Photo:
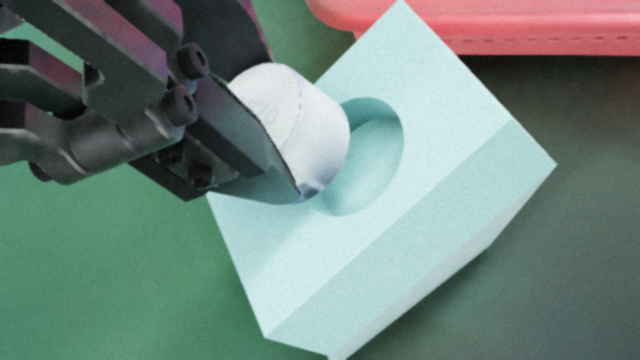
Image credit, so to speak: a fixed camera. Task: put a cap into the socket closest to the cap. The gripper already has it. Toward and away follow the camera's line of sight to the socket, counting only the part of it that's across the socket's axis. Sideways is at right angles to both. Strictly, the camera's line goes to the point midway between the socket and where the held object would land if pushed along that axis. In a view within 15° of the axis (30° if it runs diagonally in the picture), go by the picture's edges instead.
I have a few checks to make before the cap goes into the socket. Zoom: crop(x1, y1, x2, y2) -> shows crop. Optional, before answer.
crop(220, 60, 470, 310)
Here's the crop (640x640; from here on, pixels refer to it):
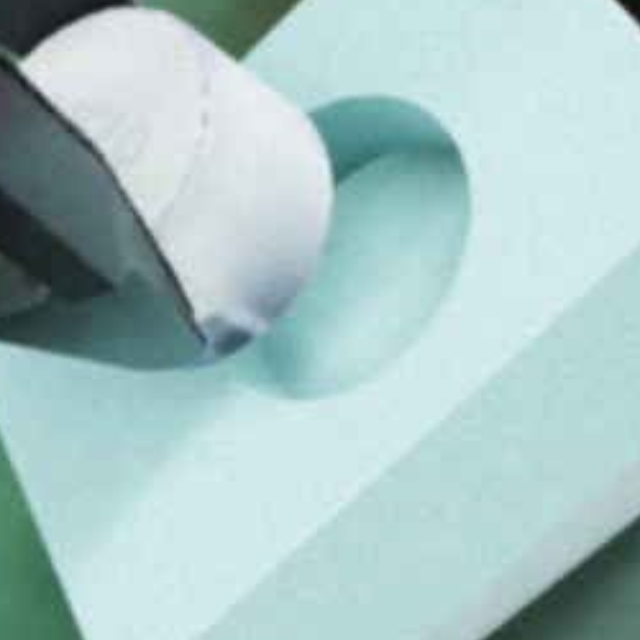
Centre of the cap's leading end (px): (205, 230)
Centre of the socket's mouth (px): (328, 244)
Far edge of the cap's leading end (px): (119, 174)
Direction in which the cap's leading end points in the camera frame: [0.56, 0.36, 0.75]
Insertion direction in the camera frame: [0.60, 0.35, 0.72]
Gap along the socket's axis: 6.9 mm
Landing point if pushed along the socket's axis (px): (245, 254)
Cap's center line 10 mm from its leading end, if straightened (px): (145, 193)

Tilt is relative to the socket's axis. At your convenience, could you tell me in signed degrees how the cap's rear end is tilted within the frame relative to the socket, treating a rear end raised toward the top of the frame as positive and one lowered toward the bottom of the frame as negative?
+2°

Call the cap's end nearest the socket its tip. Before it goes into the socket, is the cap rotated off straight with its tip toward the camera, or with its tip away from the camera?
It's rotated with its tip away from the camera.

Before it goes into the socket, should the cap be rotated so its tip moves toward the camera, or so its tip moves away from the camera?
It should be rotated so its tip moves toward the camera.

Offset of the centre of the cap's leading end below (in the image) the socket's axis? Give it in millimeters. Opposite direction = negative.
+5.7

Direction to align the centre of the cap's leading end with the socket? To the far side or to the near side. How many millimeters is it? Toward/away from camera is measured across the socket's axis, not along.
9.6 mm to the near side

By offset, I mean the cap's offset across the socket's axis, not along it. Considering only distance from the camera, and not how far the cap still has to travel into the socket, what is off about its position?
It is too far from the camera
